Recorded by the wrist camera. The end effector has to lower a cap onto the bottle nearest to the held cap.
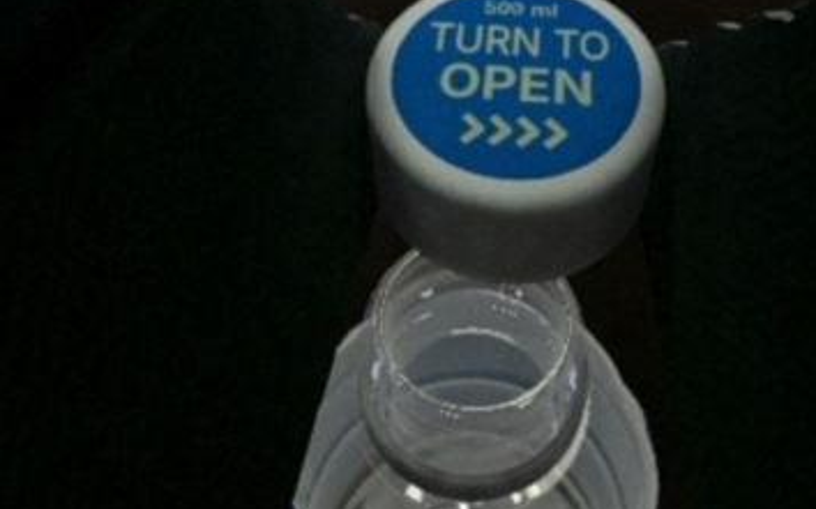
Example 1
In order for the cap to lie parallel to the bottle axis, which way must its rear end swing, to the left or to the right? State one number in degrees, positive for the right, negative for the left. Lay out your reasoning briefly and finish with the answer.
Leading end at [511, 157]
10 mm back along its center line: [514, 104]
If it were straight, that would be at [516, 97]
The difference has a component of 1.2 px to the left
At about 9.6 px/mm, that's 1.2 / 9.6 = 0.1 mm
Its rear end leans asin(0.1 / 10) = 1° that way, so its leading end points to the right
Final answer: 1
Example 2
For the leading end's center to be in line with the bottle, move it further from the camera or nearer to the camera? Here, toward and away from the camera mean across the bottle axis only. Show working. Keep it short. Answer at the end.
Leading end at [511, 157], bottle at [475, 314]
Gap along the axis ≈ 17.5 mm
Pushed straight on, it lands at [505, 243]
Its miss has a component of 72.6 px further from the camera
Scale that way ≈ 7.11 px/mm
Offset = 72.6 / 7.11 = 10.2 mm
Final answer: Nearer
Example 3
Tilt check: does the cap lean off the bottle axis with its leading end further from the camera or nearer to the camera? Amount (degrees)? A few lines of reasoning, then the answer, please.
Leading end at [511, 157]
10 mm back along its center line: [514, 104]
If it were straight, that would be at [516, 97]
The difference has a component of 6.6 px nearer to the camera
At about 7.02 px/mm, that's 6.6 / 7.02 = 0.9 mm
Its rear end leans asin(0.9 / 10) = 5° that way, so its leading end points further from the camera
Final answer: Further, 5°
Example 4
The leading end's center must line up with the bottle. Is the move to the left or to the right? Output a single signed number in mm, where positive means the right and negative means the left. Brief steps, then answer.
Leading end at [511, 157], bottle at [475, 314]
Gap along the axis ≈ 17.5 mm
Pushed straight on, it lands at [505, 243]
Its miss has a component of 25.1 px to the right
Scale that way ≈ 8.05 px/mm
Offset = 25.1 / 8.05 = 3.1 mm
Final answer: -3.1
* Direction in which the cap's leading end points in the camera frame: [-0.02, 0.63, 0.78]
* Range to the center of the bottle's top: 10.3 cm
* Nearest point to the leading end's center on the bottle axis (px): [478, 231]
